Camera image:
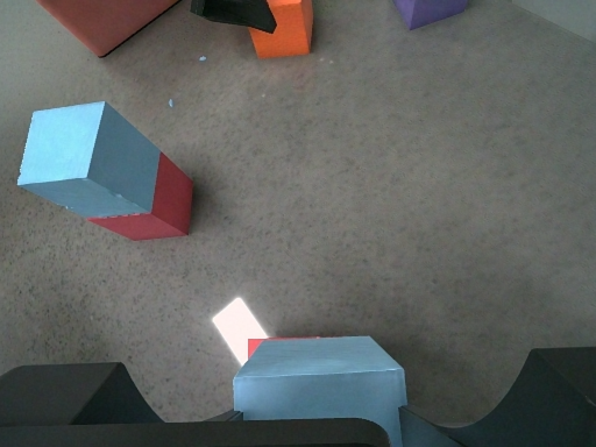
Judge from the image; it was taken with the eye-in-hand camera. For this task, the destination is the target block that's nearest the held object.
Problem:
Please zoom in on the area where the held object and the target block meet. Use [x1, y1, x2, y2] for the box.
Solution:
[170, 137, 480, 447]
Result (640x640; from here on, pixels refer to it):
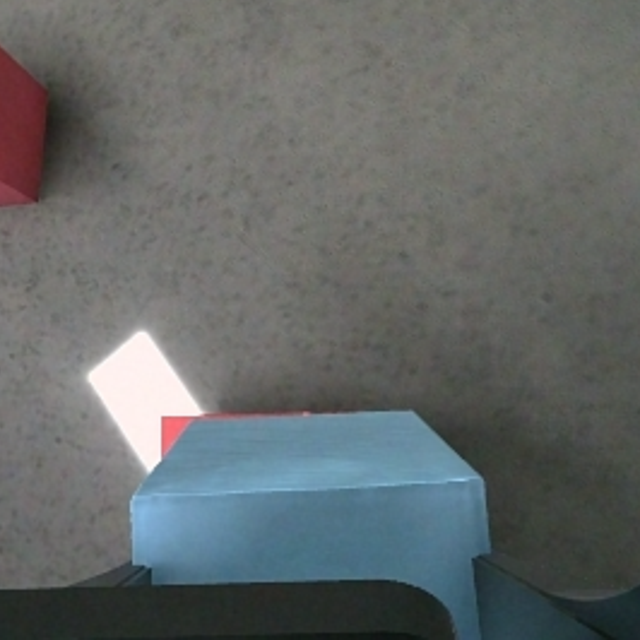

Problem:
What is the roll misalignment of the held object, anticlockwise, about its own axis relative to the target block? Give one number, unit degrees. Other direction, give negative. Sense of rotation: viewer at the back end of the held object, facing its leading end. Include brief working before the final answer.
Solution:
Across its leading end, its midline runs from (190, 537) to (422, 528)
Matched to the target block, that would run from (190, 537) to (422, 528)
So it's rolled about 0°
Final answer: 0

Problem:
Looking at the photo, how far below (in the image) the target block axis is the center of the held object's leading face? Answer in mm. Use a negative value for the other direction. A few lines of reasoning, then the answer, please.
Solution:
Leading end at (305, 532), target block at (256, 524)
Gap along the axis ≈ 13.4 mm
Pushed straight on, it lands at (311, 524)
Its miss has a component of 1.9 px toward the top of the picture
Scale that way ≈ 3.91 px/mm
Offset = 1.9 / 3.91 = 0.5 mm
Final answer: -0.5

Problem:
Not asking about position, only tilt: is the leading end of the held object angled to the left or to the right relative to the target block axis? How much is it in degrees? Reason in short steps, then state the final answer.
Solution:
Leading end at (305, 532)
20 mm back along its center line: (309, 566)
If it were straight, that would be at (295, 548)
The difference has a component of 12.7 px to the right
At about 4.2 px/mm, that's 12.7 / 4.2 = 3.0 mm
Its back end leans asin(3.0 / 20) = 9° that way, so its leading end points to the left
Final answer: left, 9°

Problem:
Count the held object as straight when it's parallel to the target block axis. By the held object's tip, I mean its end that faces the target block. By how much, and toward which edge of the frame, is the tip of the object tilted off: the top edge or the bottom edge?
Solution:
11° toward the top edge

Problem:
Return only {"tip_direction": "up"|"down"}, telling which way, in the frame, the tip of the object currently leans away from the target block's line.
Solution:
{"tip_direction": "up"}

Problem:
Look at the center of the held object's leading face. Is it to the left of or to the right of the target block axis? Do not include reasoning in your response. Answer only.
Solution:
right

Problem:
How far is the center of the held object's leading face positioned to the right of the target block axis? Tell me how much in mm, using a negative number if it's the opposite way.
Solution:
16.0
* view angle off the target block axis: 14°
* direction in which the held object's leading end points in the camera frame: [0.03, 0.16, 0.99]
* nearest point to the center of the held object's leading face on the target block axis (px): (247, 532)
